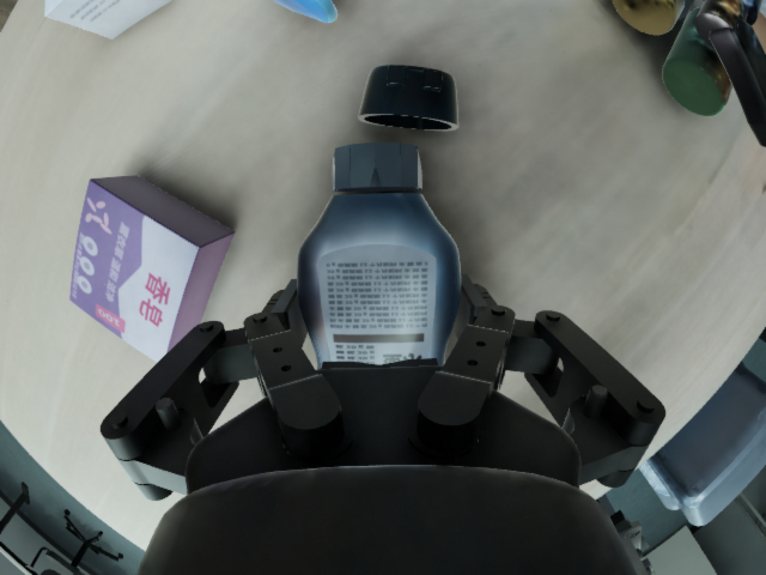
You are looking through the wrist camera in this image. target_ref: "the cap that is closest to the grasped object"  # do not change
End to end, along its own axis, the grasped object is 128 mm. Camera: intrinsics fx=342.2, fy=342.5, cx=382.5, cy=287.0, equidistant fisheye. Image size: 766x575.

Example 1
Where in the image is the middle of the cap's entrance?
(407, 122)
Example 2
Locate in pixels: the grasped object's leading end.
(376, 149)
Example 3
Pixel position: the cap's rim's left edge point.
(363, 119)
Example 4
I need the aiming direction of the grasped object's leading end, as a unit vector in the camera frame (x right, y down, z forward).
[-0.02, -0.97, -0.23]
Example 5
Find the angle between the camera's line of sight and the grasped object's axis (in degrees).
80 degrees
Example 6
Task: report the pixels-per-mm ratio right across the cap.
2.5
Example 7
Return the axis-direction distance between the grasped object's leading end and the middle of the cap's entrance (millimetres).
12.2 mm
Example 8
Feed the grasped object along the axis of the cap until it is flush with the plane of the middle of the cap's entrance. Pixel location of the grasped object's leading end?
(378, 120)
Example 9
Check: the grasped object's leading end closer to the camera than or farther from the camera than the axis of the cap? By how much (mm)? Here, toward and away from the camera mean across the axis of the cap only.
Hard to tell from this view: probably between 8.0 mm closer and 6.0 mm farther. A closer look or another angle would help.
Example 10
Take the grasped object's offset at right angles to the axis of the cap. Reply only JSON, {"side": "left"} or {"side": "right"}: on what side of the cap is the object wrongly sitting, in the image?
{"side": "left"}
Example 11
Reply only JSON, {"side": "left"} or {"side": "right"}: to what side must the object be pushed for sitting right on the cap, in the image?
{"side": "right"}
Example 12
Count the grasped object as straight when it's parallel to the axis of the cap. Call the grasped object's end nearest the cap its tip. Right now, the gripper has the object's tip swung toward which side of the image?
Left
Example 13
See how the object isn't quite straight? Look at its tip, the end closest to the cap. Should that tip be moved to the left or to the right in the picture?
Right
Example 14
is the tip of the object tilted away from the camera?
yes
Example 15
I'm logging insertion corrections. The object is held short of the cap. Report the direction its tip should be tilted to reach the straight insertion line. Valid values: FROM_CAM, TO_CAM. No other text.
TO_CAM
